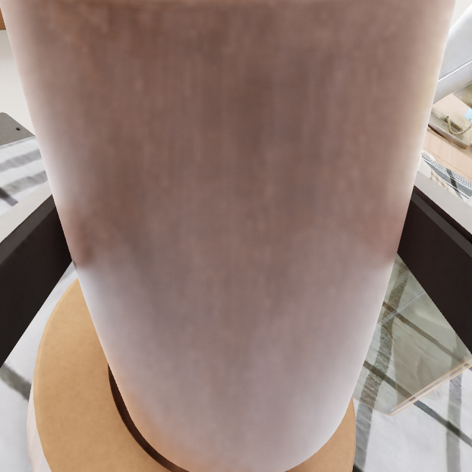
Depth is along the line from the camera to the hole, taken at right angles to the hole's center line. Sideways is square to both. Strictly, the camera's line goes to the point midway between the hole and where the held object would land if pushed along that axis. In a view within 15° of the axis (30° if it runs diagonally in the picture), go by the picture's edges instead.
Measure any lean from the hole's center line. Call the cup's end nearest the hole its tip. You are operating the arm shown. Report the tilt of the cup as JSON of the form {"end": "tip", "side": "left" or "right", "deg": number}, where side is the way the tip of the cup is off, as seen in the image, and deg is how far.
{"end": "tip", "side": "right", "deg": 20.0}

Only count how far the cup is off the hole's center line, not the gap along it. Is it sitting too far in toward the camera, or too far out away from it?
Too far in toward the camera

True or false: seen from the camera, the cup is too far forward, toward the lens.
True

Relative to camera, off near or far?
Near
